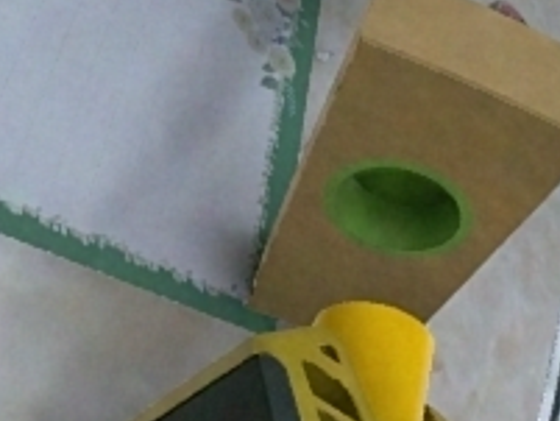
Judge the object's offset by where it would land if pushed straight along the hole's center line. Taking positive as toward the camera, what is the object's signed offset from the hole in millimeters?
+3 mm
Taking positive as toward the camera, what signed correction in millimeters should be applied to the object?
-3 mm
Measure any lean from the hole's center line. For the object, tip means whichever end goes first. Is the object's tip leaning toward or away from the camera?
It's leaning away from the camera.
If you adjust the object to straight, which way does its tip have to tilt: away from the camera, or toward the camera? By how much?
Toward the camera, 4 degrees
